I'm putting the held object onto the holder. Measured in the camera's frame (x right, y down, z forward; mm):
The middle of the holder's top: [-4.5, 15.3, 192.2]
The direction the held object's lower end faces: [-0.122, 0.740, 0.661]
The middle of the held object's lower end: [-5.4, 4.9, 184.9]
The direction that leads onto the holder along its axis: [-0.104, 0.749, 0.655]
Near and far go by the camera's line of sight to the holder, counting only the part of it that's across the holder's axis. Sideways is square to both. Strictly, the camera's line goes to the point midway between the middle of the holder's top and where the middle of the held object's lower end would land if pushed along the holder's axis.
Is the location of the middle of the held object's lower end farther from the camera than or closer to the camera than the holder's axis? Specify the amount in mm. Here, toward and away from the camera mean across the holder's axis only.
Farther, 1.2 mm

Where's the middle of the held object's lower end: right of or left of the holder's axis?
Left

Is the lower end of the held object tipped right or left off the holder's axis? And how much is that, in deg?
Left, 1°

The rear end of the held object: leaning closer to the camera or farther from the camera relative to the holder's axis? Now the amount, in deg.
Closer, 1°
